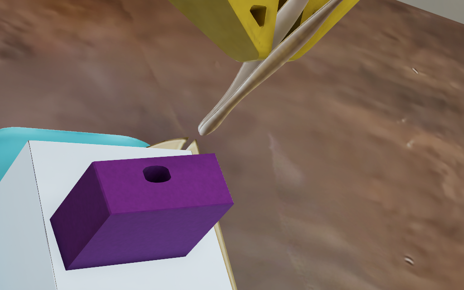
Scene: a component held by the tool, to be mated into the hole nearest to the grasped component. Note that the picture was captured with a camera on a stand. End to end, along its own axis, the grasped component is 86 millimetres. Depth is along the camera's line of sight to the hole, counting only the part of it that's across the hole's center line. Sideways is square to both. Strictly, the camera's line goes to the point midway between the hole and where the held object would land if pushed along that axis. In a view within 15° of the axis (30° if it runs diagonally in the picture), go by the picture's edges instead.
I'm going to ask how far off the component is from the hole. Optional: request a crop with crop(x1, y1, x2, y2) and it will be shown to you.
crop(80, 60, 250, 230)
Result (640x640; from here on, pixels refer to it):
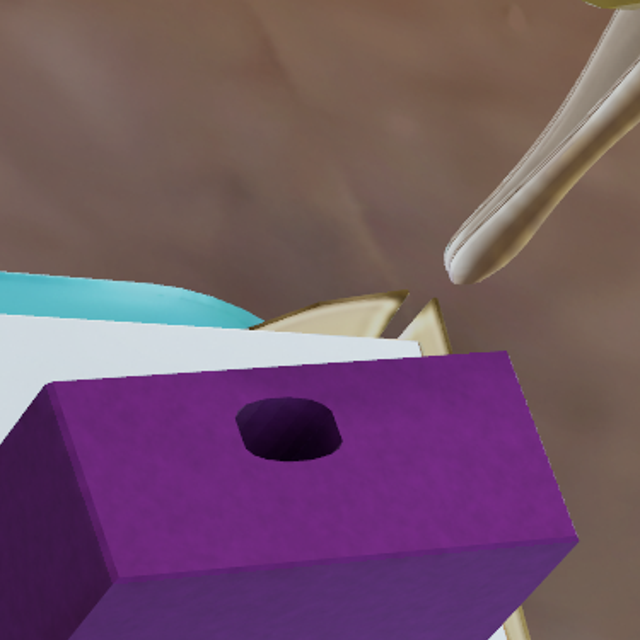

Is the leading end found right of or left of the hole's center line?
right

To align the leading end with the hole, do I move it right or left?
left

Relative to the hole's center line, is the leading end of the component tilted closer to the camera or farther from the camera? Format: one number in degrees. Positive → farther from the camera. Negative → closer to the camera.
-1

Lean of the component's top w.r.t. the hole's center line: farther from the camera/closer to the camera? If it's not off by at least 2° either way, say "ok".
ok

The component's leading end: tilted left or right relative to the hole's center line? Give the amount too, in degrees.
left, 1°

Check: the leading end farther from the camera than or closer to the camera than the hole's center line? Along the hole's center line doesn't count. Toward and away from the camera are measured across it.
farther

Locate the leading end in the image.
[462, 272]

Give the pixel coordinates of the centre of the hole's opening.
[288, 429]

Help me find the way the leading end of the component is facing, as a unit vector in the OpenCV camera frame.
[-0.47, 0.52, 0.71]

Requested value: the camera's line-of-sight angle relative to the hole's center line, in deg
41°

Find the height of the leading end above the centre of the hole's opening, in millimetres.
26 mm

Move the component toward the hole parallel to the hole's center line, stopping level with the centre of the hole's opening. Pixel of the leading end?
[329, 432]
